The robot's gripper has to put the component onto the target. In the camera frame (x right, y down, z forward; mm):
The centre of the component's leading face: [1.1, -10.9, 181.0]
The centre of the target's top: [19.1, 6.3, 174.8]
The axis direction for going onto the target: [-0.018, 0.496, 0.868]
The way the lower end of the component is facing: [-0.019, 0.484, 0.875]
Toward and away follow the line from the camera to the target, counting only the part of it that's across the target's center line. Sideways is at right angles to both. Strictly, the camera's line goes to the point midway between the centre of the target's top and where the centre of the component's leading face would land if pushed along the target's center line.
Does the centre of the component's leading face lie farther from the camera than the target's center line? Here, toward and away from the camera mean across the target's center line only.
Yes
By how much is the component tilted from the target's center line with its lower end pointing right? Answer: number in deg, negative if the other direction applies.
0
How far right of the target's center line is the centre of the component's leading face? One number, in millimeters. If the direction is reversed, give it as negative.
-20.5
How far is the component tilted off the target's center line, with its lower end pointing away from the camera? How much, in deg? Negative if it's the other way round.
1
